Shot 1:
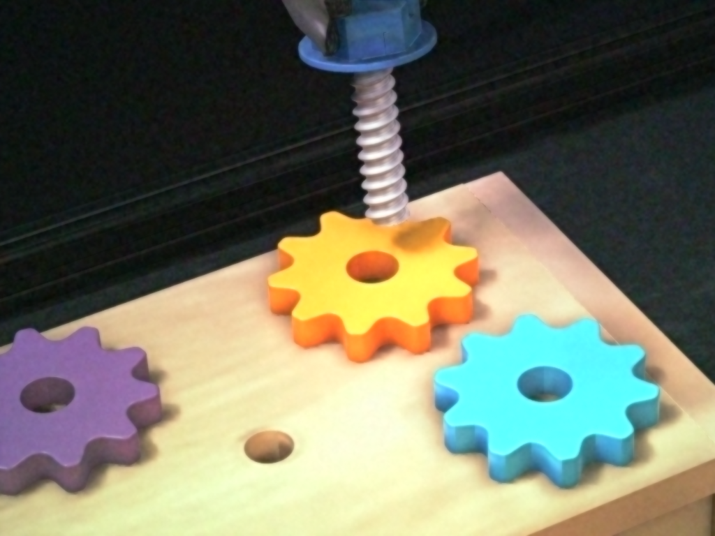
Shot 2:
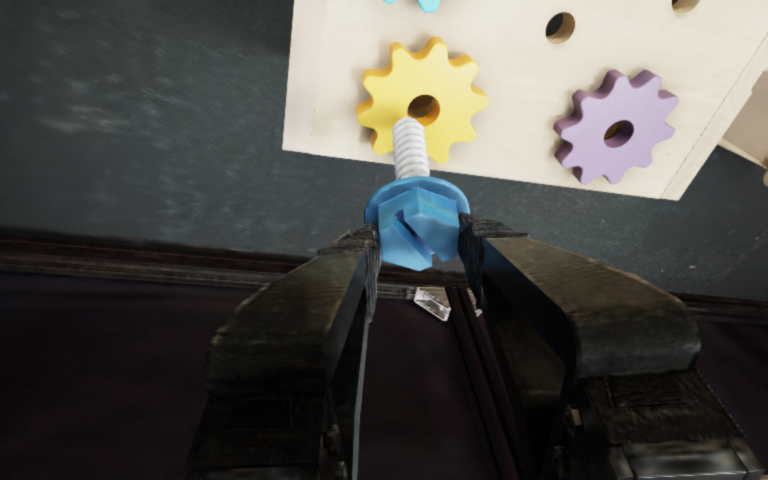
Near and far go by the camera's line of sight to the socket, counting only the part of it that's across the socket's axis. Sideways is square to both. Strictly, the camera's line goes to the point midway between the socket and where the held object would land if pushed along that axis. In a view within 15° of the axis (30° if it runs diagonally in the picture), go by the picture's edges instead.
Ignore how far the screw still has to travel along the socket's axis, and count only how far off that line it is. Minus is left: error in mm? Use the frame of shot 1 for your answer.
5.0 mm
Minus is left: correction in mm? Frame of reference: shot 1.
-5.0 mm
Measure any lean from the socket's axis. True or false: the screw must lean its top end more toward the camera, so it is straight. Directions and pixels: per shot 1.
True
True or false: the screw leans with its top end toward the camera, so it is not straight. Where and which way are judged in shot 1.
False
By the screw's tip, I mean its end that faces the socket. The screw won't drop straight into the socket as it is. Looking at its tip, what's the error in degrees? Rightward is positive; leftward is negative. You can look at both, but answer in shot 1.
+3°
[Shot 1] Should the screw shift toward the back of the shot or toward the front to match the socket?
Toward the front
